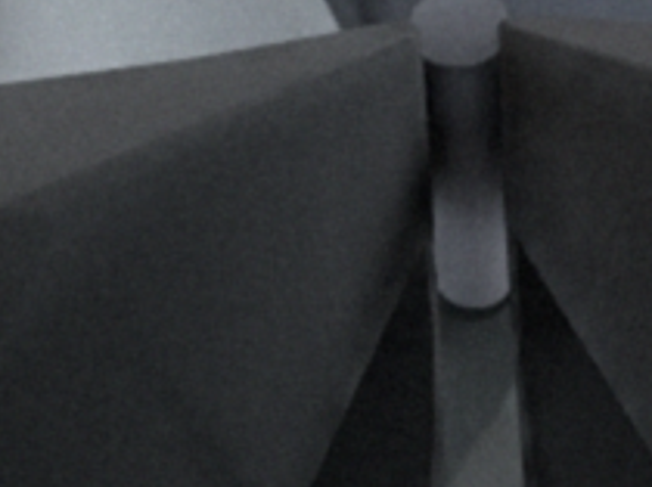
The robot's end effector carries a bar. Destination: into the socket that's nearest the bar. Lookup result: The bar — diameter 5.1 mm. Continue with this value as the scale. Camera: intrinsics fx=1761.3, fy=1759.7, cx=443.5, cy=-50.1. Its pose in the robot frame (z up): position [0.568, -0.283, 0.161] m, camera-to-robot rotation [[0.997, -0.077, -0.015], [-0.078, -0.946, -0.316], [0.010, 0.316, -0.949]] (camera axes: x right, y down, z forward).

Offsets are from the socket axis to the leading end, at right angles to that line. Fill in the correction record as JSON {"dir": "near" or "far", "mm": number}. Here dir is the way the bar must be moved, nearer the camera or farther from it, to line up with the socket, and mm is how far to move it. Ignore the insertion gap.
{"dir": "far", "mm": 2}

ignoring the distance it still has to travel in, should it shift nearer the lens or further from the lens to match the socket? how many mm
further from the lens, 2 mm

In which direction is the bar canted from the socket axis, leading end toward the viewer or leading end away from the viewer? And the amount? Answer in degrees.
1° toward

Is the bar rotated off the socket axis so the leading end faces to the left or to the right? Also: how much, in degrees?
1° left

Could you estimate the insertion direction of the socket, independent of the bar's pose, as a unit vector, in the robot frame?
[0.00, -0.82, -0.57]

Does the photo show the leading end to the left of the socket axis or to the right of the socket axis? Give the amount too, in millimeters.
0 mm

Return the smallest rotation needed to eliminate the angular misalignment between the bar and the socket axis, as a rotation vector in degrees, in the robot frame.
[1, 0, 1]

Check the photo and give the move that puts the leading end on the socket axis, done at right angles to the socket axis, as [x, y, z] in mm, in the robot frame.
[-0.3, 1.0, -1.4]

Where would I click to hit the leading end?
(475, 271)

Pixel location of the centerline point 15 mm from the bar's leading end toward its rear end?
(466, 145)

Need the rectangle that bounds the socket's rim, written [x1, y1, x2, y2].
[427, 241, 515, 322]

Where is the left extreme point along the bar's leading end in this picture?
(433, 275)

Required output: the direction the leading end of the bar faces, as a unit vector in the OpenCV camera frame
[0.05, 0.61, 0.79]

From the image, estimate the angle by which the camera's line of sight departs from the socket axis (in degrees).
26

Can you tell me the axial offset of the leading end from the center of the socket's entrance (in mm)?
5

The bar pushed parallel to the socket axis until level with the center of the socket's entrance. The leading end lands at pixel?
(478, 304)

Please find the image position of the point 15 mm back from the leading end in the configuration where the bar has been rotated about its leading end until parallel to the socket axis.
(463, 148)
